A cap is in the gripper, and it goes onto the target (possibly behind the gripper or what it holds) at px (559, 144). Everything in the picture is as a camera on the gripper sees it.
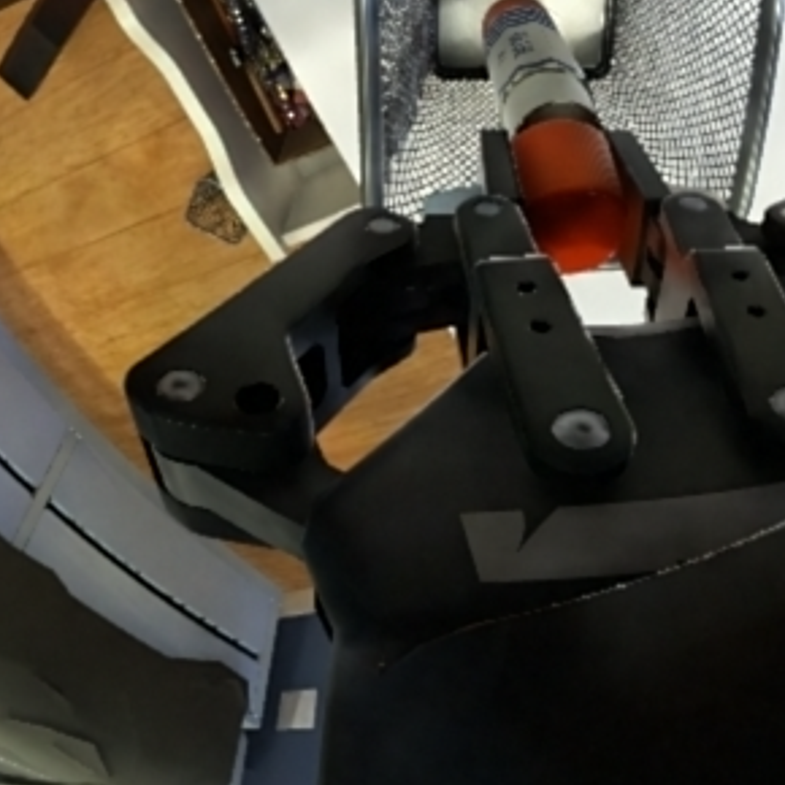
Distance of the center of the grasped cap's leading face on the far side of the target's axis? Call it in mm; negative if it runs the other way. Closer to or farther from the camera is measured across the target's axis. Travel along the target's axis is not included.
3.0
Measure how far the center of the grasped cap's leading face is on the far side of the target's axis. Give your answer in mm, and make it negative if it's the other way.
3.0
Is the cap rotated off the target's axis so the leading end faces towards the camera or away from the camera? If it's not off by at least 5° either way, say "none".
towards
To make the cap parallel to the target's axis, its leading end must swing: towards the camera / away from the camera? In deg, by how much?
away, 9°
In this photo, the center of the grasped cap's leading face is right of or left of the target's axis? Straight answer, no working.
left
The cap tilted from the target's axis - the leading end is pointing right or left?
right
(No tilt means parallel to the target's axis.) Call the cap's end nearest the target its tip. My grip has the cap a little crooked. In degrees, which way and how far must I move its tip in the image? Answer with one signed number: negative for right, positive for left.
4°
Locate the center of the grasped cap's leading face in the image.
(556, 165)
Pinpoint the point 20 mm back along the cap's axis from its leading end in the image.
(568, 221)
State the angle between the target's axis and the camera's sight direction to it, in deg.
28°
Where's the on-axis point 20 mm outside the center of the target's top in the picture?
(573, 185)
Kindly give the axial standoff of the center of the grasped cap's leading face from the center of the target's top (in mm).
4.1 mm
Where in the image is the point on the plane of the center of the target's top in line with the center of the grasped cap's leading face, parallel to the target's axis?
(553, 158)
